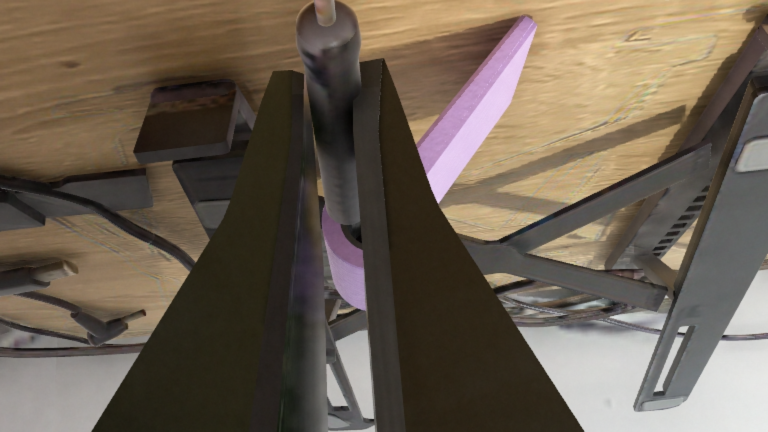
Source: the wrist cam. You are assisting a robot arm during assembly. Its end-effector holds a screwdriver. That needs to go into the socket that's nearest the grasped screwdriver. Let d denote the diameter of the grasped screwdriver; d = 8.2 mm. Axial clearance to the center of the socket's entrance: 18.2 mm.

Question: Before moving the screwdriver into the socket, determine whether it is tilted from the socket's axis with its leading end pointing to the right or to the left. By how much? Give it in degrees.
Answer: 0°
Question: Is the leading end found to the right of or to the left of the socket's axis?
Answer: Left
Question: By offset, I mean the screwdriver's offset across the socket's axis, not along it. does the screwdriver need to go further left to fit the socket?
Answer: no
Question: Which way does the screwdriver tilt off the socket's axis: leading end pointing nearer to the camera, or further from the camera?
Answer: Nearer
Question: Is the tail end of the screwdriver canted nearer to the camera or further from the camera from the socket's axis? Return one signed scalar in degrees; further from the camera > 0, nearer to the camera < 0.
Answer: 3
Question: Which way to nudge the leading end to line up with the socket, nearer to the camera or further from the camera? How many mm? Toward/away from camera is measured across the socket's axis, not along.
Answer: 4 mm further
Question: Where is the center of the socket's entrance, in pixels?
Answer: [374, 218]
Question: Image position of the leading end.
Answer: [348, 206]
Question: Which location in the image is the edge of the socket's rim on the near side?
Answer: [376, 246]
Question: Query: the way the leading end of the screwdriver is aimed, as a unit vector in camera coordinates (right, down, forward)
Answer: [0.00, 0.37, 0.93]
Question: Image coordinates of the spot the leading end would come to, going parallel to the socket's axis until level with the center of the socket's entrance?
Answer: [351, 236]
